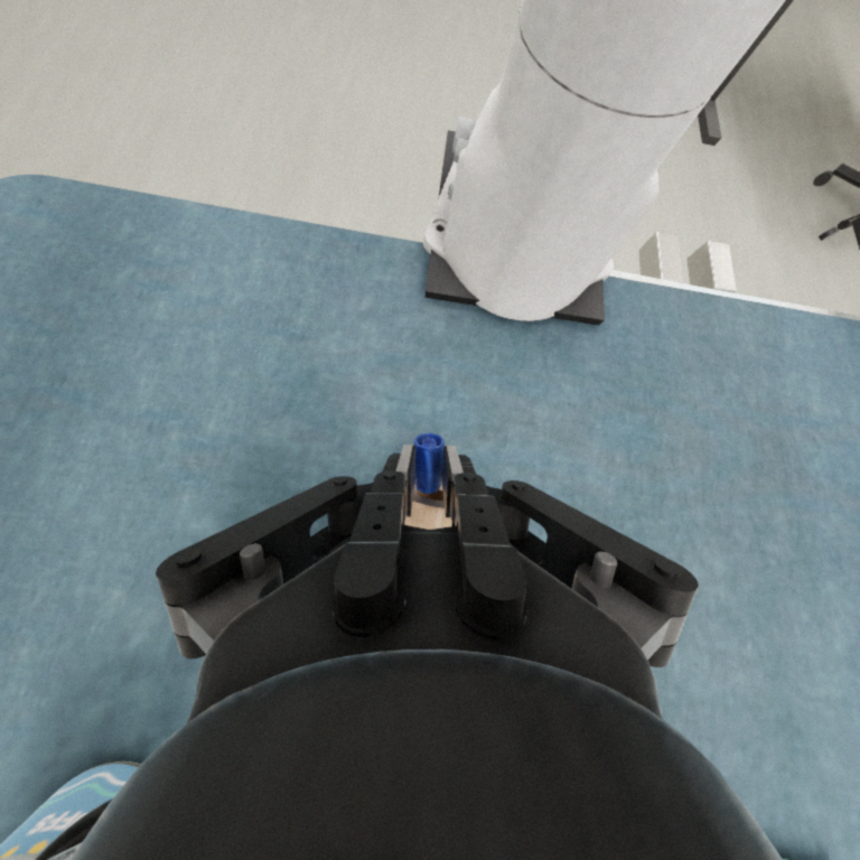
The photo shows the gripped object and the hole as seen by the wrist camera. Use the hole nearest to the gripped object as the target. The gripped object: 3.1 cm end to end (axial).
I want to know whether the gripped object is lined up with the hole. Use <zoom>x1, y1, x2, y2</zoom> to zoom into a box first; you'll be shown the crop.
<zoom>360, 400, 480, 520</zoom>
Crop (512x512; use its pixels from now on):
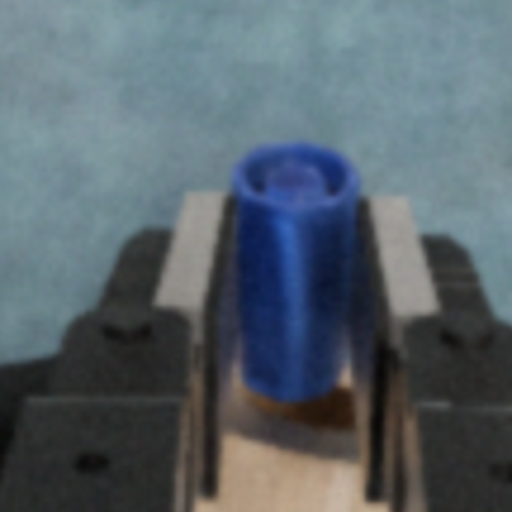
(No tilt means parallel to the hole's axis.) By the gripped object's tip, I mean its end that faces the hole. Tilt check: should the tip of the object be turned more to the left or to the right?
left
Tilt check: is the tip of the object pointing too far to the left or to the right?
right
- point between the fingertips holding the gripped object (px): (294, 287)
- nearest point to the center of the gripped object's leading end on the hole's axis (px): (328, 370)
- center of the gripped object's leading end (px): (290, 364)
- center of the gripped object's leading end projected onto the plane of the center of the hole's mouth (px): (285, 397)
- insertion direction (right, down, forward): [-0.16, 0.98, 0.07]
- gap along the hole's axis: 4.7 mm
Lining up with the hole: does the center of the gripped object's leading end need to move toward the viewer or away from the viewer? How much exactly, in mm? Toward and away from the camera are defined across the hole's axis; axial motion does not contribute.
Can't tell exactly from this view: somewhere between 6.0 mm toward and 4.0 mm away. I'd look again from closer, or from another side.
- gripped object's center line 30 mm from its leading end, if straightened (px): (326, 150)
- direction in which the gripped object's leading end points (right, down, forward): [-0.02, 0.87, 0.50]
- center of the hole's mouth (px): (322, 402)
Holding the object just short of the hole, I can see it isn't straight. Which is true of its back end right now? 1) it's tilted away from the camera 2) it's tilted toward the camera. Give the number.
2
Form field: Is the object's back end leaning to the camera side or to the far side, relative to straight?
The back end leans 26° to the camera side.
